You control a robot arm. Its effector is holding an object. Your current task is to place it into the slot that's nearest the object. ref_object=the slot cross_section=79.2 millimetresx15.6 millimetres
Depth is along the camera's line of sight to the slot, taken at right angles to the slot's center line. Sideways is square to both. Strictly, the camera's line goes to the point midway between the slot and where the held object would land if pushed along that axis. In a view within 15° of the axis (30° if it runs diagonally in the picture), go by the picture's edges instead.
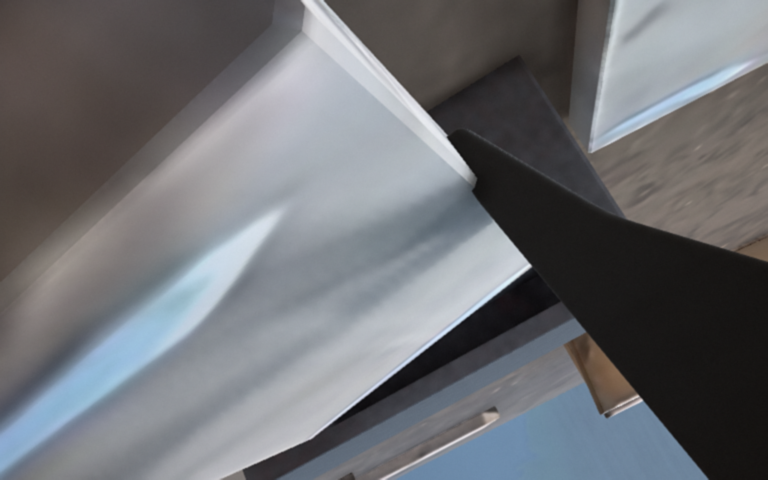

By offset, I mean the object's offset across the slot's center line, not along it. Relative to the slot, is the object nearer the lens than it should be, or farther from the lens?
Farther
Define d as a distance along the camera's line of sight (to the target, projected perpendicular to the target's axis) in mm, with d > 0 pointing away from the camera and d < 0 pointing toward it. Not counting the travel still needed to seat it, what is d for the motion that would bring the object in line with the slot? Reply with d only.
-5.7
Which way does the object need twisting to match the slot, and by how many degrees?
Clockwise, 8.2°
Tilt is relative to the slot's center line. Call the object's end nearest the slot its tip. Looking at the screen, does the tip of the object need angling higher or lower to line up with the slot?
Lower
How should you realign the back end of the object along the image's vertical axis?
Tilt it up
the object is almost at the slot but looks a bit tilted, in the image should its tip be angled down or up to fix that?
its tip should be angled down.
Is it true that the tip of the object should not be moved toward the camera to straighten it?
No
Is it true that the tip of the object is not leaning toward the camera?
Yes
